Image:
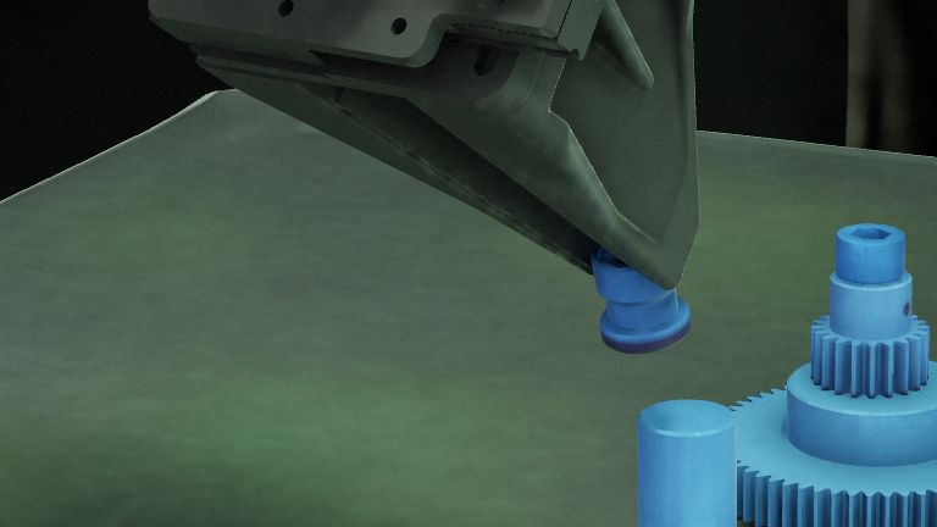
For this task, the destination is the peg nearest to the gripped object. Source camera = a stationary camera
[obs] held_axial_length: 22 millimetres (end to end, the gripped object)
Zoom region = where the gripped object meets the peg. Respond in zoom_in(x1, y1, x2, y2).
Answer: zoom_in(490, 227, 790, 527)
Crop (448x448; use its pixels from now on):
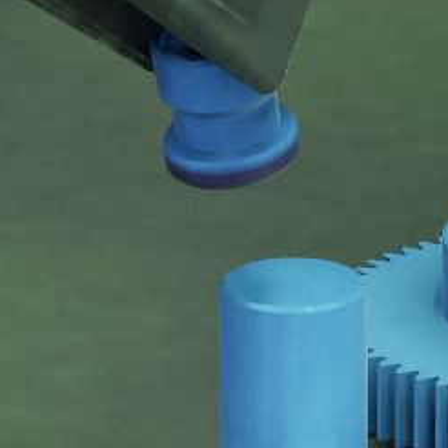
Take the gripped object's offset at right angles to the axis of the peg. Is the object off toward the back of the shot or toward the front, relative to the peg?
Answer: Toward the front
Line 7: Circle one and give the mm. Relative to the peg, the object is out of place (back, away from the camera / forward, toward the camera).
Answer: Forward, toward the camera, 6.0 mm
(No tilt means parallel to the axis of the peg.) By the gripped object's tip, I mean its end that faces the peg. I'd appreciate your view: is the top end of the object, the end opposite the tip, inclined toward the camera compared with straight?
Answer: Yes
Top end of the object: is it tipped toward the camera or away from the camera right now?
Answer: toward
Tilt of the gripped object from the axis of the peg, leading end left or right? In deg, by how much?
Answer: Right, 8°
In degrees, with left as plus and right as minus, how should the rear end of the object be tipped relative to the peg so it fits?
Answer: -8°
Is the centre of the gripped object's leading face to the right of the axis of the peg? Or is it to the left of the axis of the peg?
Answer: Left
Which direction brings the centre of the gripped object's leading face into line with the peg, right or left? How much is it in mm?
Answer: Right, 6.3 mm
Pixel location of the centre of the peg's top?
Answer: (293, 282)
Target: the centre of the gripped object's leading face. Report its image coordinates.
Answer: (233, 156)
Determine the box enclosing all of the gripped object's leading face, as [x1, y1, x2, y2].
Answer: [166, 122, 301, 191]
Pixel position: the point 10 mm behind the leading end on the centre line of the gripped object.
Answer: (219, 74)
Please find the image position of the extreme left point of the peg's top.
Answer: (218, 282)
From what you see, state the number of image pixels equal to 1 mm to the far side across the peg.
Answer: 3.3
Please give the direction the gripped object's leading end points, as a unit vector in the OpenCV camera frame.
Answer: [0.18, 0.87, 0.46]
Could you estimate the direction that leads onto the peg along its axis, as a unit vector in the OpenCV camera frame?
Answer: [0.02, 0.95, 0.31]
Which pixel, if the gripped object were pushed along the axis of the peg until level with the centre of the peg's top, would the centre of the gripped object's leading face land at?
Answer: (234, 302)
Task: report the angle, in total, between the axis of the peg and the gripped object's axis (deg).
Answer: 13°
